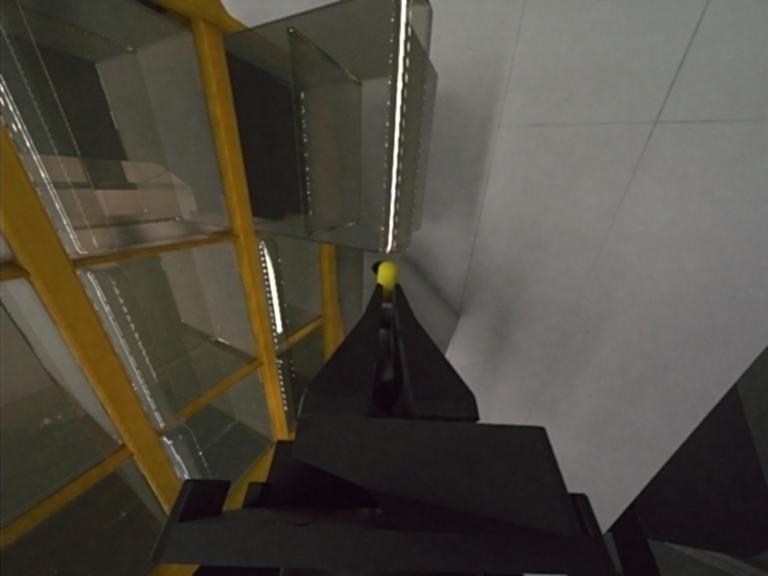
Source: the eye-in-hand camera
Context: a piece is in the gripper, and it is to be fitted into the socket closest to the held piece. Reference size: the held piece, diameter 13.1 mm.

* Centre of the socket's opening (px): (385, 318)
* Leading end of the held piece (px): (386, 295)
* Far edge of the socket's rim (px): (386, 308)
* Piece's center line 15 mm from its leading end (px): (387, 277)
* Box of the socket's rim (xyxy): [374, 308, 397, 327]
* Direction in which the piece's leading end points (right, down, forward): [-0.03, 0.71, 0.70]
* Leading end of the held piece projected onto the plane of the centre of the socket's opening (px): (385, 314)

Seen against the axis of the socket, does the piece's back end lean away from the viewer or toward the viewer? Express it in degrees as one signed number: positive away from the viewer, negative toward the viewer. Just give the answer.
1

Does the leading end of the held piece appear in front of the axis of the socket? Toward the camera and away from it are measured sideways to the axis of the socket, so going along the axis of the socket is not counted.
No

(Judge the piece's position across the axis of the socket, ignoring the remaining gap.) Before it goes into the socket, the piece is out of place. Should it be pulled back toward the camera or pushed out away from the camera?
Pulled back

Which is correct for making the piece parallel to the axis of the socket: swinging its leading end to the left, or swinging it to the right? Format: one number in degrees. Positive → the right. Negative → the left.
0
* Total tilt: 1 deg
